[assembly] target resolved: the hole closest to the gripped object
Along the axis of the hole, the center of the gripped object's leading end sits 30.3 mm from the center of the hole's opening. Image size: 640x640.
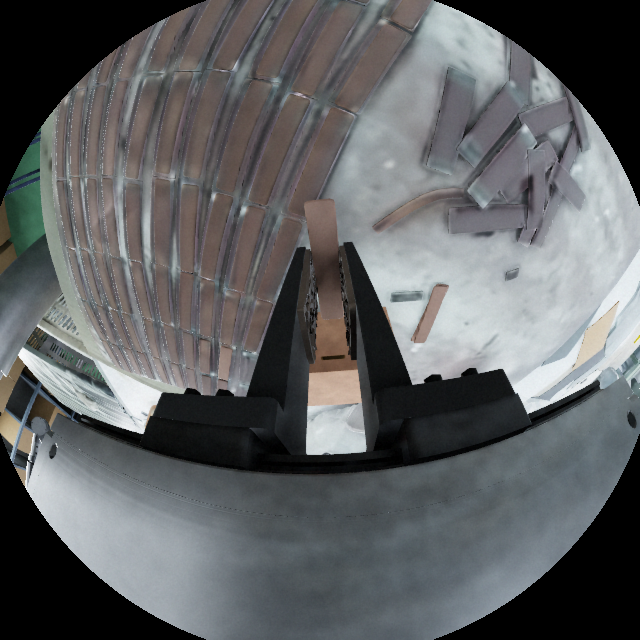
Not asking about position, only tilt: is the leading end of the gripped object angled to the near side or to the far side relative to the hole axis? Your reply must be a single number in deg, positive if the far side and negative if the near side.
0

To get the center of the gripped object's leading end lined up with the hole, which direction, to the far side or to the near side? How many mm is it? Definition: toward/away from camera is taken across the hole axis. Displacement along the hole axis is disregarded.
Near side, 4 mm

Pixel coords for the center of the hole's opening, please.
x=333, y=357

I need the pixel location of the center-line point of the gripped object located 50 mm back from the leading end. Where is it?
x=323, y=234

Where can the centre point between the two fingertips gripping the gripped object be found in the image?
x=327, y=270

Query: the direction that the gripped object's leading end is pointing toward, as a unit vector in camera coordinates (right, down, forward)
[0.11, 0.71, 0.69]

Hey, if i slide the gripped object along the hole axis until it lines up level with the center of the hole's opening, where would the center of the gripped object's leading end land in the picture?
x=336, y=352
